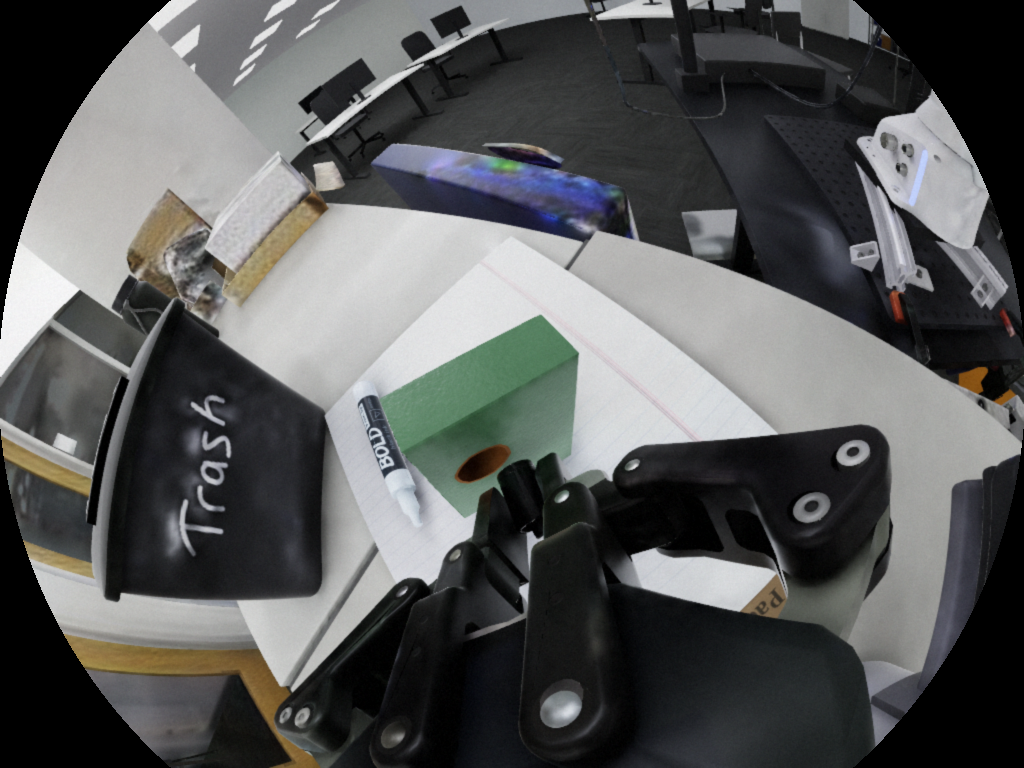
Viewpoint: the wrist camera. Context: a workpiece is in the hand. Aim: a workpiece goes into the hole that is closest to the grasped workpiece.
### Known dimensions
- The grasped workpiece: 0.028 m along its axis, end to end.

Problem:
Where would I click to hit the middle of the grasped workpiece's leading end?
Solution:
[514, 470]
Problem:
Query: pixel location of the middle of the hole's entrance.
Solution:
[483, 464]
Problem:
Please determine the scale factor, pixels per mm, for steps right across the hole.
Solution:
2.6
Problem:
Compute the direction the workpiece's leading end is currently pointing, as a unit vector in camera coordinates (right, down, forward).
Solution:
[-0.42, -0.71, 0.56]
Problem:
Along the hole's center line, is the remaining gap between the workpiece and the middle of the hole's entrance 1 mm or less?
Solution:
no
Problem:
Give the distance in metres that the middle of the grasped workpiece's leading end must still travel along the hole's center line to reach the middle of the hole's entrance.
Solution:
0.009 m
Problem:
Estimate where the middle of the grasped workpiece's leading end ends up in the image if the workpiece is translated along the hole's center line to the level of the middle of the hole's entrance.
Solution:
[503, 452]
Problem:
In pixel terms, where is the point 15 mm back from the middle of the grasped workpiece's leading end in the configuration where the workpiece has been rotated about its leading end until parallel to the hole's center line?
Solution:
[535, 501]
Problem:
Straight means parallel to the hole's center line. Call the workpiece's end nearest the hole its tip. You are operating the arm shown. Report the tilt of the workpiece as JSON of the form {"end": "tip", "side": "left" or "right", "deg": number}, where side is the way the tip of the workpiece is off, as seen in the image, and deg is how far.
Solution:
{"end": "tip", "side": "right", "deg": 5}
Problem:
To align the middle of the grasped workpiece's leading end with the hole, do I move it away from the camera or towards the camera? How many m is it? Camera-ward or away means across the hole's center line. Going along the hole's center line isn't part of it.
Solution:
0.000 m
